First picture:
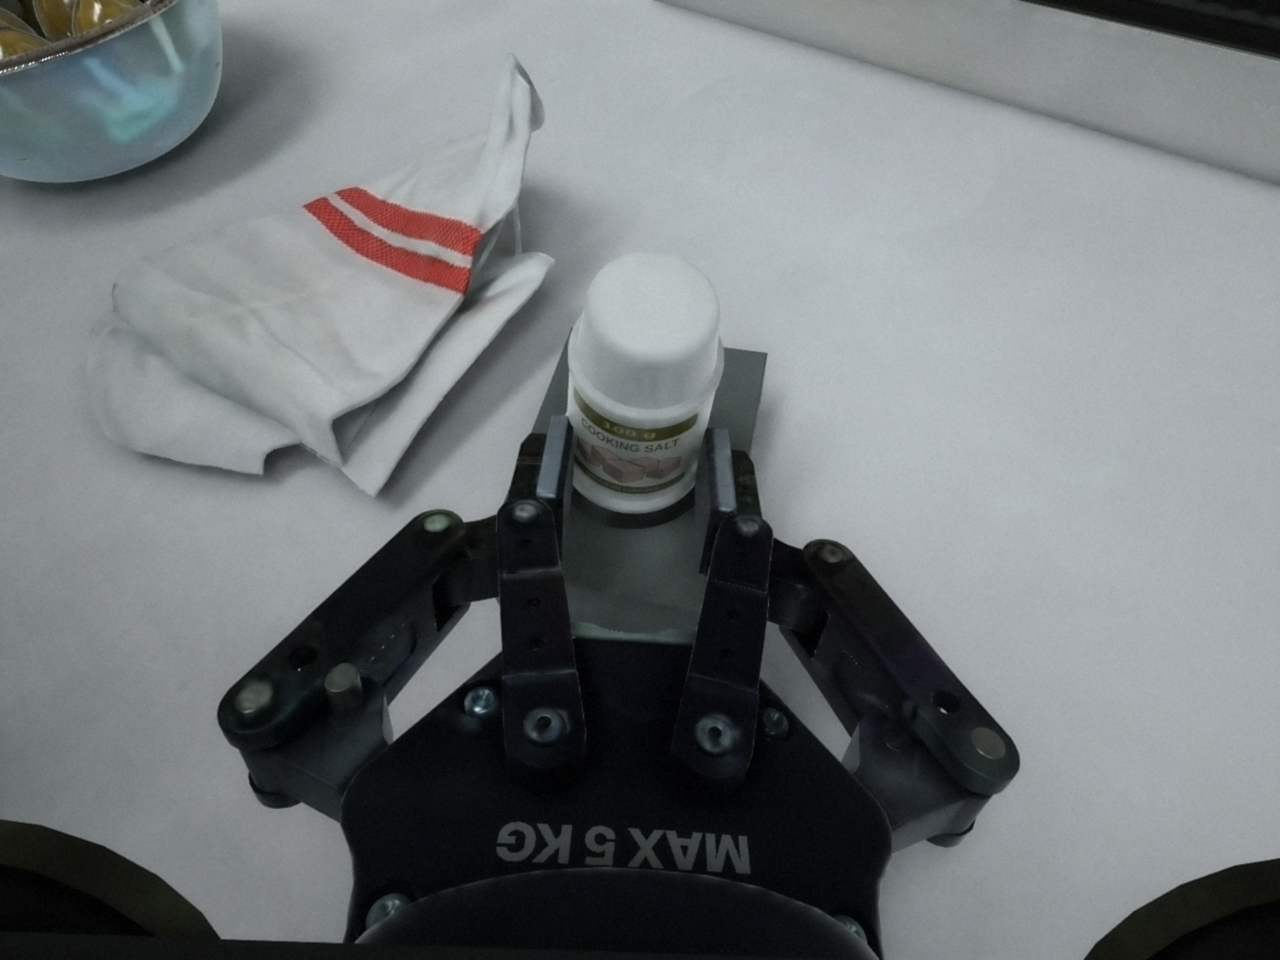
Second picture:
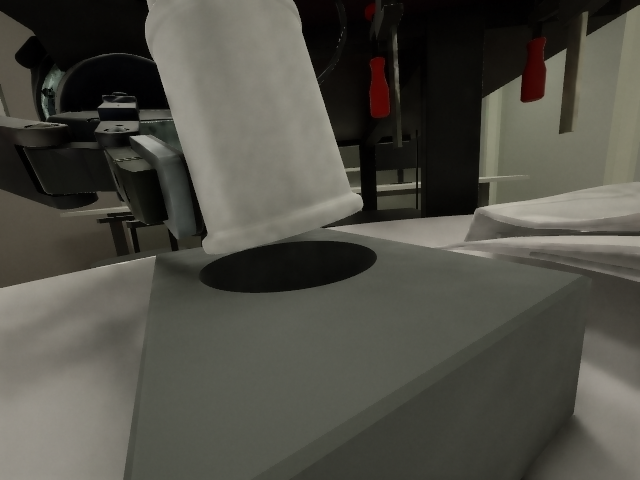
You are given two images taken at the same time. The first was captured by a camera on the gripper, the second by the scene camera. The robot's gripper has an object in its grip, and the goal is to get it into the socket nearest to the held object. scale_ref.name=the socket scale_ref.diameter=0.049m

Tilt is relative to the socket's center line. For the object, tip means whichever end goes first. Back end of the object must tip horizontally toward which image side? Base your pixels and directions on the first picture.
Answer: Left

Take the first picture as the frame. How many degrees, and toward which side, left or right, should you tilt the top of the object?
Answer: 6 degrees, left

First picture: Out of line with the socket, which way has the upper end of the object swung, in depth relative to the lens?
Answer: Toward the lens

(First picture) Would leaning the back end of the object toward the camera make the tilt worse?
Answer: Yes
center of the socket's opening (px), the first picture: (635, 461)
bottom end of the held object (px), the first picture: (633, 446)
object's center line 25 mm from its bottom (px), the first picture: (639, 404)
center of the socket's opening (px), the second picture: (290, 258)
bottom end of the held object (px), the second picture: (287, 229)
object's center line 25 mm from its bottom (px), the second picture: (260, 140)
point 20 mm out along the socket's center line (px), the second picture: (283, 188)
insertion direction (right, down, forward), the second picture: [0.08, 0.98, 0.20]
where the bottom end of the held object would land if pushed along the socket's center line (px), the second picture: (290, 258)
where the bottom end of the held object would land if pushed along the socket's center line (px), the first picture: (634, 462)

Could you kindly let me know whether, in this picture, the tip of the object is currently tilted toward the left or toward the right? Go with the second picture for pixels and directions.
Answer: The tip is tilted toward the right.
